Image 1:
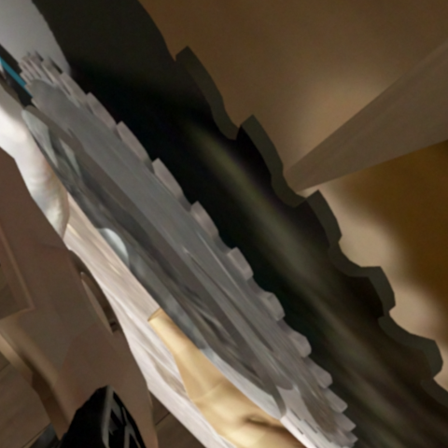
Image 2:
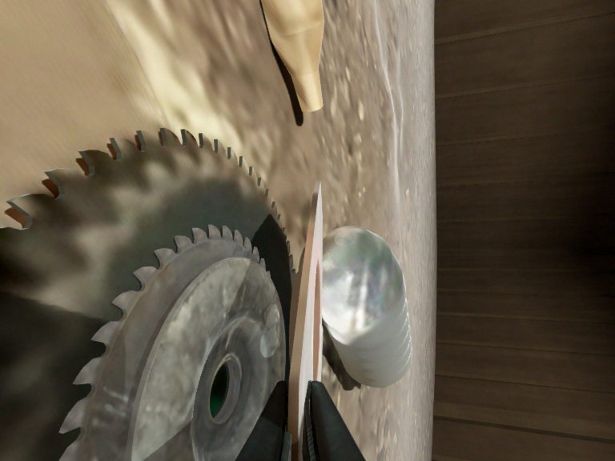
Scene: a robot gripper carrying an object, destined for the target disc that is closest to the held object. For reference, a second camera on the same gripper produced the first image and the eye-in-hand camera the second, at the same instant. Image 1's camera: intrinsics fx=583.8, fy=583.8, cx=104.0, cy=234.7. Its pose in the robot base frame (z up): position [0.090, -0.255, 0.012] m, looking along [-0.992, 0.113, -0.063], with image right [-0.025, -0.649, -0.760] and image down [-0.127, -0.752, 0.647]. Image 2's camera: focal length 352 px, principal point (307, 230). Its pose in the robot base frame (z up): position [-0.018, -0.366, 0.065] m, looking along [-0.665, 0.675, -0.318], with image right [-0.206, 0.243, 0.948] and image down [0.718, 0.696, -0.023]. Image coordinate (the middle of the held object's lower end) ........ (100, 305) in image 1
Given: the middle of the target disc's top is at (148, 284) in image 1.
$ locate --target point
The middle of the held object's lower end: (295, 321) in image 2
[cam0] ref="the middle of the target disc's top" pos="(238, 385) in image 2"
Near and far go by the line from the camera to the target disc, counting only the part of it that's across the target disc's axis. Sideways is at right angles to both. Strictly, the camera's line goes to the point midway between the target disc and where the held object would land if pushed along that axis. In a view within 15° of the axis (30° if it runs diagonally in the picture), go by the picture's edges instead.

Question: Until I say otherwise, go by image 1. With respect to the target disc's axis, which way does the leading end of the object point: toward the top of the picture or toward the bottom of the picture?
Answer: down
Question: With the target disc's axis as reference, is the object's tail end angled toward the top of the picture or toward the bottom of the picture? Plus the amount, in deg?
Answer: up, 11°
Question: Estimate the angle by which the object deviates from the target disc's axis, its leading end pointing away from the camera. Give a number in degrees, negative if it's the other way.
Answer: -8
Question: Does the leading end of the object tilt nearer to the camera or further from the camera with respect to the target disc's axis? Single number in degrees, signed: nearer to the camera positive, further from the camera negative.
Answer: 8
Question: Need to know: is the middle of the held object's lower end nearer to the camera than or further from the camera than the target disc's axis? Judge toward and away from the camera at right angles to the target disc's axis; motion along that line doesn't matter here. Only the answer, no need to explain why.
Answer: further
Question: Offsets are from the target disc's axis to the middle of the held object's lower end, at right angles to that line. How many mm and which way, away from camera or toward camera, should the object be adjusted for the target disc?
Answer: 28 mm toward the camera.
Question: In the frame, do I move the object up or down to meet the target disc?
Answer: down
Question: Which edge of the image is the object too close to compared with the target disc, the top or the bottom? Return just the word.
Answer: top
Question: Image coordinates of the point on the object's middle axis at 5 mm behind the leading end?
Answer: (85, 313)
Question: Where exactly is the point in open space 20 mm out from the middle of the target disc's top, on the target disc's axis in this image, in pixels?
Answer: (86, 337)
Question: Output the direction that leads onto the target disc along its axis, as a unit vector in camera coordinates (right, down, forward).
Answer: [0.76, -0.65, 0.06]
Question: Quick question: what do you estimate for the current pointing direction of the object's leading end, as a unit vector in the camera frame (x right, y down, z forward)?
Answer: [0.86, -0.50, -0.10]
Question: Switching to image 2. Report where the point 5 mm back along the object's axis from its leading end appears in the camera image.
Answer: (308, 322)
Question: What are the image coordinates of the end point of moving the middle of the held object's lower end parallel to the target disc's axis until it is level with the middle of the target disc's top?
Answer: (265, 319)
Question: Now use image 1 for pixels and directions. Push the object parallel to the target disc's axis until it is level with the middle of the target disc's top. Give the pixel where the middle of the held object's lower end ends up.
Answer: (133, 276)
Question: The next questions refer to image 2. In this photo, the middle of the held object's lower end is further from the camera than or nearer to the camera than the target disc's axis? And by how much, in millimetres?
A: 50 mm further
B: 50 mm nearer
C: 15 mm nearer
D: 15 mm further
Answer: D
